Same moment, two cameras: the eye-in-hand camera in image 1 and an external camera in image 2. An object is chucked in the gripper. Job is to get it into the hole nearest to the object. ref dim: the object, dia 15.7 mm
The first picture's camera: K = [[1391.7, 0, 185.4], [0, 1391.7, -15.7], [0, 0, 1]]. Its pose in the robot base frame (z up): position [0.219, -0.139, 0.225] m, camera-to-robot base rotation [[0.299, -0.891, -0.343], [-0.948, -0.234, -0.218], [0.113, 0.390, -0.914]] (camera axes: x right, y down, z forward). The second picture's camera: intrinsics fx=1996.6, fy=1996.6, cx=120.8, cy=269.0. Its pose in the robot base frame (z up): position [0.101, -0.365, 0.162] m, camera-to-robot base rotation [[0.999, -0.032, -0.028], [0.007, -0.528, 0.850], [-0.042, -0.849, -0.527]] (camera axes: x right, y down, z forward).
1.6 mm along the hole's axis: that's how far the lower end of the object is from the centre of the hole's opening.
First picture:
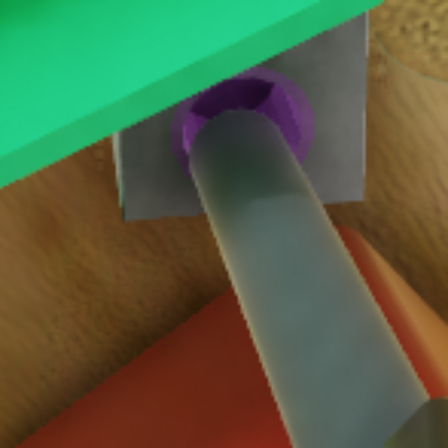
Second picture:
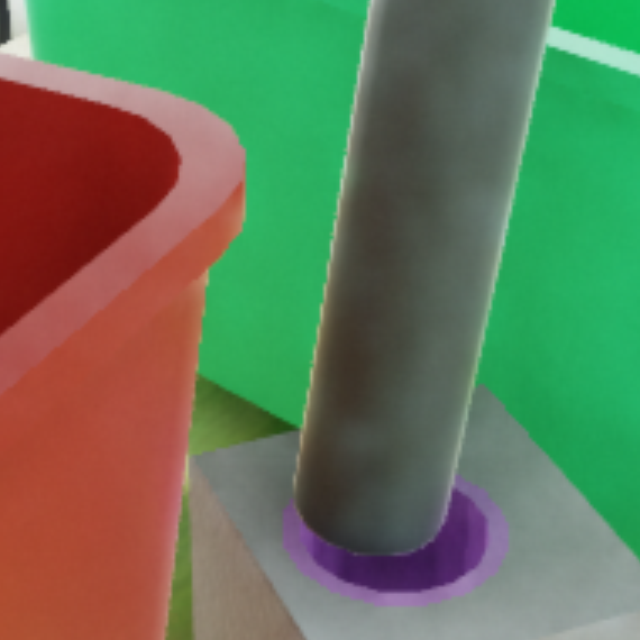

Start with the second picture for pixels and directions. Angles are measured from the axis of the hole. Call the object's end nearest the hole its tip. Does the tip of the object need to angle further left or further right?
Further right

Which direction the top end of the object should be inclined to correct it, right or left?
It should be inclined to the left.

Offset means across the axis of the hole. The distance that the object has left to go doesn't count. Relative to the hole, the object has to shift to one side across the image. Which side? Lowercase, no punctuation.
right
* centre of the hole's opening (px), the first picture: (242, 131)
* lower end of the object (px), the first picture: (235, 150)
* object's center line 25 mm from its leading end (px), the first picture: (266, 218)
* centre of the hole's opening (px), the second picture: (394, 529)
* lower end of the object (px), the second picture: (366, 515)
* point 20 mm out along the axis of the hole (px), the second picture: (400, 371)
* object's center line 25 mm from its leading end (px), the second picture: (403, 314)
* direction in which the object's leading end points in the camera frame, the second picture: [-0.08, 0.85, 0.52]
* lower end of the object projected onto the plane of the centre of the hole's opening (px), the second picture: (366, 527)
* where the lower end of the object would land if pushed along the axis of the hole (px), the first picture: (234, 146)
